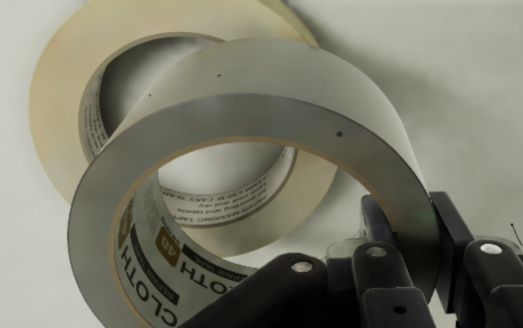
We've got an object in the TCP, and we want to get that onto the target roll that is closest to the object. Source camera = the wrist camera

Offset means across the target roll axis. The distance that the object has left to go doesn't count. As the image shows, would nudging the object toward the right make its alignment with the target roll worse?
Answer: Yes
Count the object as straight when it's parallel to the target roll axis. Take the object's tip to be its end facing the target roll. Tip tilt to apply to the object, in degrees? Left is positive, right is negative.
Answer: +4.5°
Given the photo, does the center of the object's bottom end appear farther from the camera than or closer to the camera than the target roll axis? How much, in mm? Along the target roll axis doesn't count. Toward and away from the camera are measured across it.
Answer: 0.9 mm farther
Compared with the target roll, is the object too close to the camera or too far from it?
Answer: Too far
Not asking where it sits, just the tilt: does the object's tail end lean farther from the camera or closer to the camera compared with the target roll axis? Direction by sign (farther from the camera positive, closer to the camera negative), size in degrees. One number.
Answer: -0.6
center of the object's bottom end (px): (268, 182)
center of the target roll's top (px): (191, 140)
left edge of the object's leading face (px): (121, 160)
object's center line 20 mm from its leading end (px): (264, 213)
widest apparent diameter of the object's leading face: 291 px
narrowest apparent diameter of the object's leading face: 253 px
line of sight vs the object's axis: 29.6°
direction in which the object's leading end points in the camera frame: [-0.02, -0.52, 0.86]
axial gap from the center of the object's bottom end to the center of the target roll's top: 23.3 mm
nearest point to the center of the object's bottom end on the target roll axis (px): (184, 170)
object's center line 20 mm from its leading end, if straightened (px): (269, 214)
